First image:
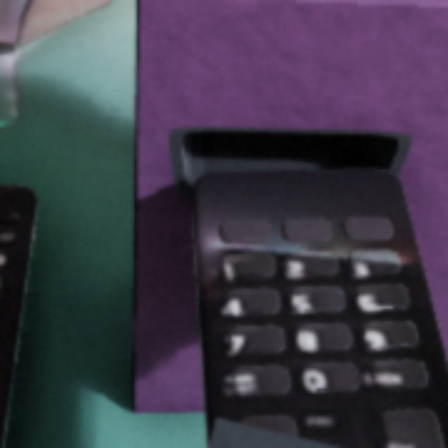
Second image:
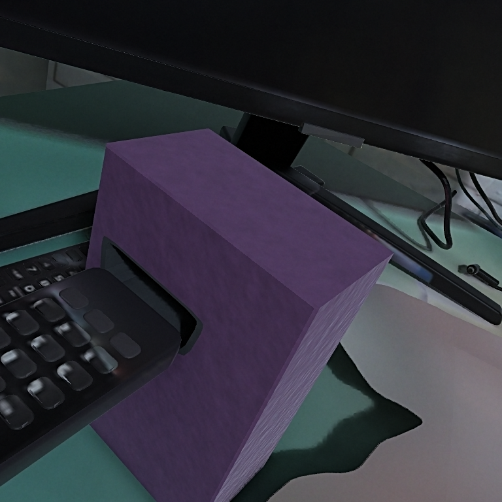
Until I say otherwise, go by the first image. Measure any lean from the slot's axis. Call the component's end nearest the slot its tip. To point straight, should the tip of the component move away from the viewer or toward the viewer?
away
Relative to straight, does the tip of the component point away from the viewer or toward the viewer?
toward
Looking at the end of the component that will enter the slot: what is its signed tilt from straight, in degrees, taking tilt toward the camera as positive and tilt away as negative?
3°
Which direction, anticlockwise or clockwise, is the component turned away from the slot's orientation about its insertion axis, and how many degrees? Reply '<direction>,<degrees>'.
anticlockwise,2
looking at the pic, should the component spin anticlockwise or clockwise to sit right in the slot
clockwise
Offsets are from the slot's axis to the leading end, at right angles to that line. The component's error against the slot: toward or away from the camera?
Away
